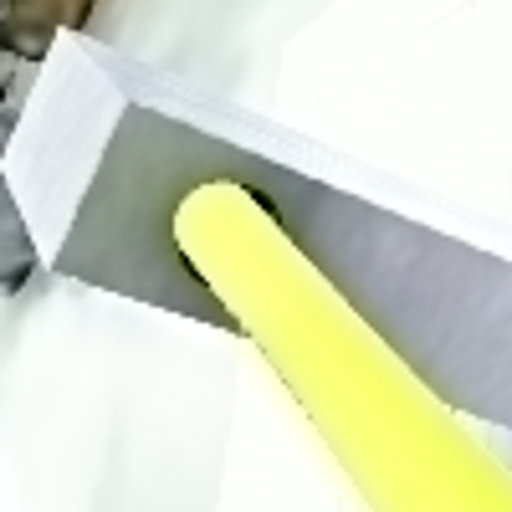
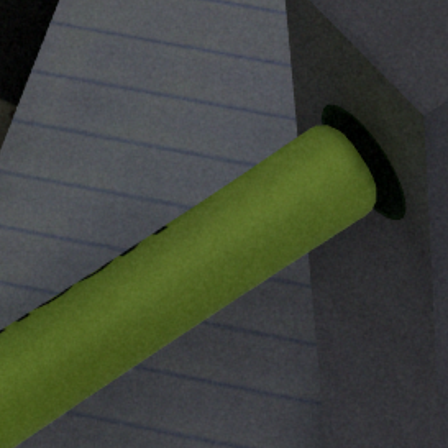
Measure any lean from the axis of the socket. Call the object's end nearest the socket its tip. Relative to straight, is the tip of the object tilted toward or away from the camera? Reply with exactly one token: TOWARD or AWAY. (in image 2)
TOWARD
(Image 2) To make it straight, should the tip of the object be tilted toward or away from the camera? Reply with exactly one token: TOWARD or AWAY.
AWAY
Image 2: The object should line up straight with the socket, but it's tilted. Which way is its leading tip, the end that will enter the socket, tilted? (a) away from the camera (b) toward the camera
b
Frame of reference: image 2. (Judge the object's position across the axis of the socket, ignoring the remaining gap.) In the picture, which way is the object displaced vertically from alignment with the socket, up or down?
Up
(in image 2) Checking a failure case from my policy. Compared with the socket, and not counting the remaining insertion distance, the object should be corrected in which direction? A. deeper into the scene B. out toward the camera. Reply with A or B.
A
